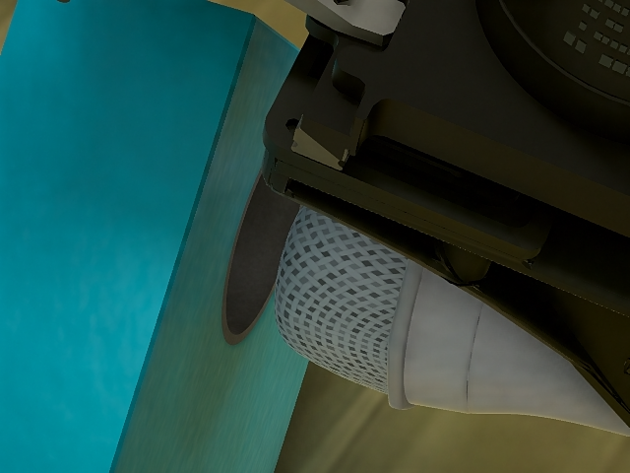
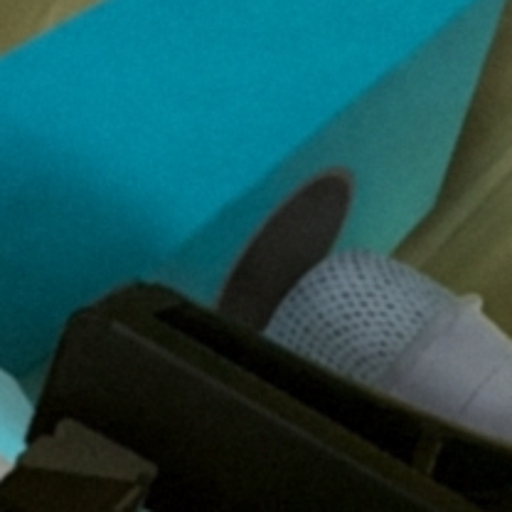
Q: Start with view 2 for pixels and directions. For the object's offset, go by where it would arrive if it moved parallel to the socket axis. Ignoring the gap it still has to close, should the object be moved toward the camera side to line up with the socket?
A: Yes
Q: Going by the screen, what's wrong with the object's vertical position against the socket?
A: It's low
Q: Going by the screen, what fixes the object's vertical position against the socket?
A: Bring it higher
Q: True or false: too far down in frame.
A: True
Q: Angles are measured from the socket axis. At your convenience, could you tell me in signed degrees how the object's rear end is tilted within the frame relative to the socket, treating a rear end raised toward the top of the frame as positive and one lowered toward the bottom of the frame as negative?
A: -2°
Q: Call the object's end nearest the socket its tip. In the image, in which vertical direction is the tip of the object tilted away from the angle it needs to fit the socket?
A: Up
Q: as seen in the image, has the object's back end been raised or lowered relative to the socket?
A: it's been lowered.
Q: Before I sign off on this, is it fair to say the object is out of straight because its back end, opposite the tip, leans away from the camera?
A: No
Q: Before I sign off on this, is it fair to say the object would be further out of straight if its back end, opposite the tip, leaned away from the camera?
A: No
